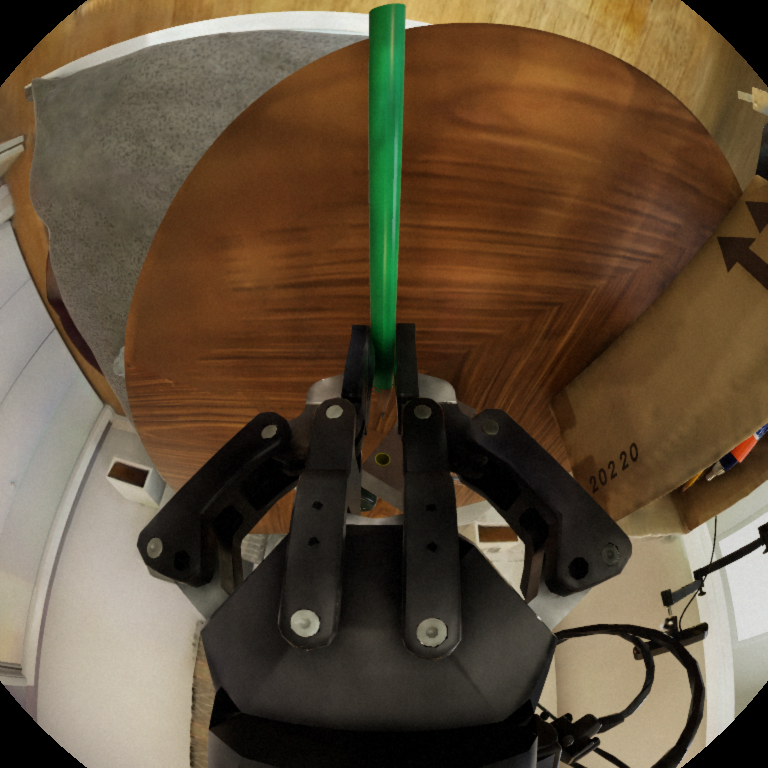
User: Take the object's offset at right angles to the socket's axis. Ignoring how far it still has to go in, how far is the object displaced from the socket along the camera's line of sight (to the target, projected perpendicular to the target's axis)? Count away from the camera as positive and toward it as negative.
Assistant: +3.6 mm
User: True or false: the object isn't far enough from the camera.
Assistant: False
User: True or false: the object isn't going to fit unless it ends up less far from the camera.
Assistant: True
